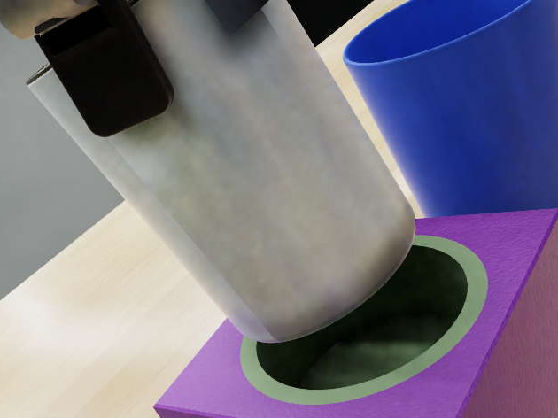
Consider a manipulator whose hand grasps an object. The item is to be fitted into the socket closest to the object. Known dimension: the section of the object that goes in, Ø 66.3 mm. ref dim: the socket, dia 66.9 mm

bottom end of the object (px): (326, 272)
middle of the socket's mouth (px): (356, 310)
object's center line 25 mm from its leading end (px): (281, 211)
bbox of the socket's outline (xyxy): [256, 245, 466, 389]
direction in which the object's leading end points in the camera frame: [0.58, 0.74, 0.34]
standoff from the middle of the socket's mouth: 10.6 mm
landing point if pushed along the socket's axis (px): (338, 299)
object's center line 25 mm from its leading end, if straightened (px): (293, 206)
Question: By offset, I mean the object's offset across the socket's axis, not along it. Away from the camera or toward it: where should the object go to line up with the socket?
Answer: Toward it
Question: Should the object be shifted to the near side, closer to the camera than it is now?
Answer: Yes
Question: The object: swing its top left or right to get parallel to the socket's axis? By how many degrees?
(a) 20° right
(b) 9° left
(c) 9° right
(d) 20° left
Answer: c
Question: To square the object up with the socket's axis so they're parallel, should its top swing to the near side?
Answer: yes
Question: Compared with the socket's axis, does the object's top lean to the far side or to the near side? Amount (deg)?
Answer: 3° to the far side
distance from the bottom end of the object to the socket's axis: 10.8 mm
